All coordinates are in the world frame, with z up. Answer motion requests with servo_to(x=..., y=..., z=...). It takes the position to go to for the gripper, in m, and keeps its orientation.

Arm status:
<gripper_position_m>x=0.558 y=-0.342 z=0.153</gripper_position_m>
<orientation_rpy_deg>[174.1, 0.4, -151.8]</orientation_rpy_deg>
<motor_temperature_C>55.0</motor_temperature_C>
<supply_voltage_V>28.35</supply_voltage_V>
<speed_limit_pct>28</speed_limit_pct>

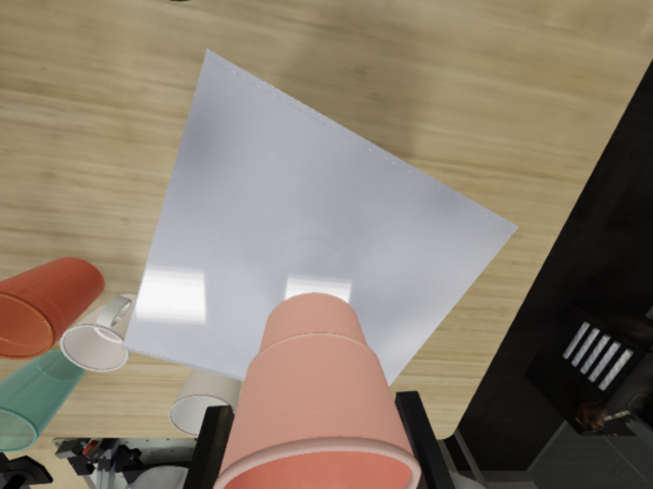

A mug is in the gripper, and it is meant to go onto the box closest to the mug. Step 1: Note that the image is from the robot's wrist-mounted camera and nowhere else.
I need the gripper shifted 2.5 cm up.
servo_to(x=0.558, y=-0.342, z=0.178)
